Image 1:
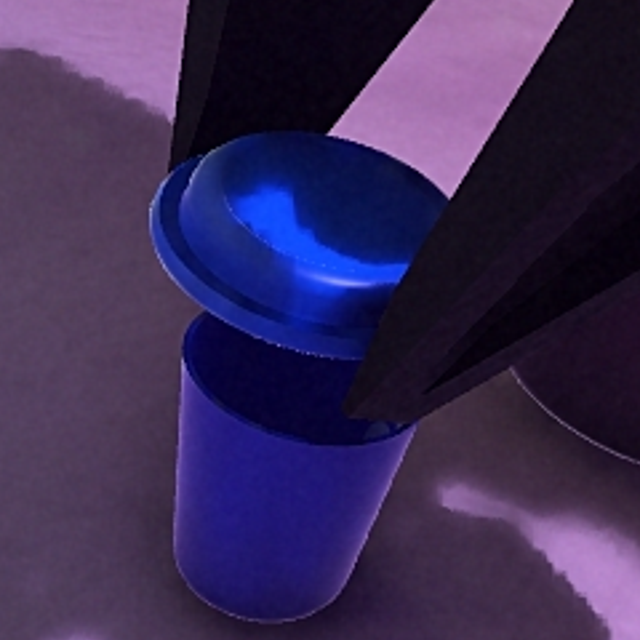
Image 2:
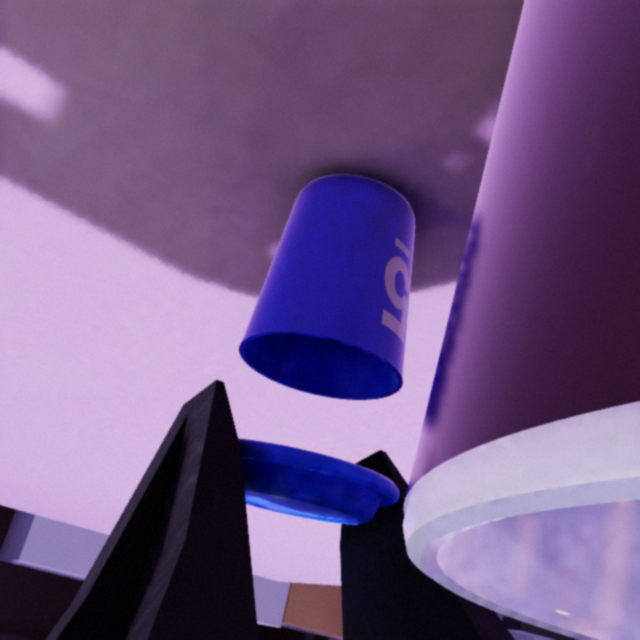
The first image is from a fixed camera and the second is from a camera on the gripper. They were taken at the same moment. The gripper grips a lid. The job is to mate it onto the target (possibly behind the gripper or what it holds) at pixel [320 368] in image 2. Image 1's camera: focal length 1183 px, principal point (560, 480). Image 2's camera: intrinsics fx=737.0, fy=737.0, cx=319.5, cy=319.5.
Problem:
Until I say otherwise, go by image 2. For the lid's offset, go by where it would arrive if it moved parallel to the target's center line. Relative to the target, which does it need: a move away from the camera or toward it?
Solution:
toward
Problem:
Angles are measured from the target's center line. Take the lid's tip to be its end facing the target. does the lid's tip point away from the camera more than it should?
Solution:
no
